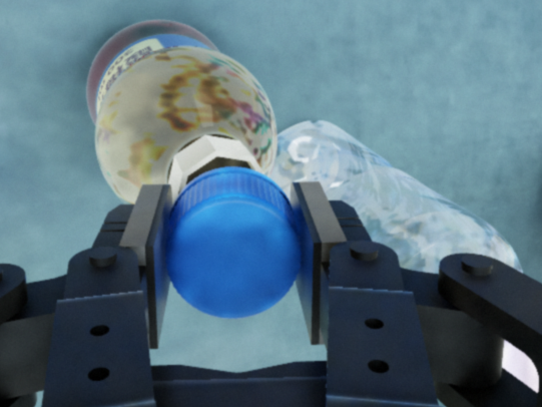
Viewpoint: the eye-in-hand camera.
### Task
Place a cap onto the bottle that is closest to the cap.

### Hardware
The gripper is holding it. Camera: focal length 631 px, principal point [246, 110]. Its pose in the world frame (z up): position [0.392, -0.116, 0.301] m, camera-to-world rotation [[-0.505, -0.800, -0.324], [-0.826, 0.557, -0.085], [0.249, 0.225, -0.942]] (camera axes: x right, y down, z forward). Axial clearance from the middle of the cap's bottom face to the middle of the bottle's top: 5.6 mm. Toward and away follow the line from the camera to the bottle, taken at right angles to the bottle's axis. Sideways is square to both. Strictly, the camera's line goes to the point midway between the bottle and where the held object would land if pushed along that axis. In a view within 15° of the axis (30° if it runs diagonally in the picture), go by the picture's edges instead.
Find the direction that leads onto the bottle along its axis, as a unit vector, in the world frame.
[0.00, 0.00, -1.00]
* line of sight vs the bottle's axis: 24 degrees

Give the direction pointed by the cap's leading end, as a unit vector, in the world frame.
[-0.11, -0.17, -0.98]

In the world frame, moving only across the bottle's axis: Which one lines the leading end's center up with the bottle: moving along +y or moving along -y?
-y

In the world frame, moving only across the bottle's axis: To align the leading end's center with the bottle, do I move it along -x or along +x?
+x
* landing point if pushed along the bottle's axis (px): [226, 217]

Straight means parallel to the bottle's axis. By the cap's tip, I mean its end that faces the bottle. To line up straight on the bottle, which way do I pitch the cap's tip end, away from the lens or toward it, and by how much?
Toward the lens, 5°

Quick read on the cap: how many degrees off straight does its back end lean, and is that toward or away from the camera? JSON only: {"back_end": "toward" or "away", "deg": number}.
{"back_end": "toward", "deg": 5}
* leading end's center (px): [231, 226]
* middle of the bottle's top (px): [224, 198]
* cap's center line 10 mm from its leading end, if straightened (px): [241, 243]

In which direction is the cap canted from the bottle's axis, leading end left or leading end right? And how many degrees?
right, 10 degrees

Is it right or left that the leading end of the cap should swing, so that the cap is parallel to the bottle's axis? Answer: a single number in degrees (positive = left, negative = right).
+10

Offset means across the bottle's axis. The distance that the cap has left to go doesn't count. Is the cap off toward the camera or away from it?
away

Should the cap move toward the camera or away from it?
toward
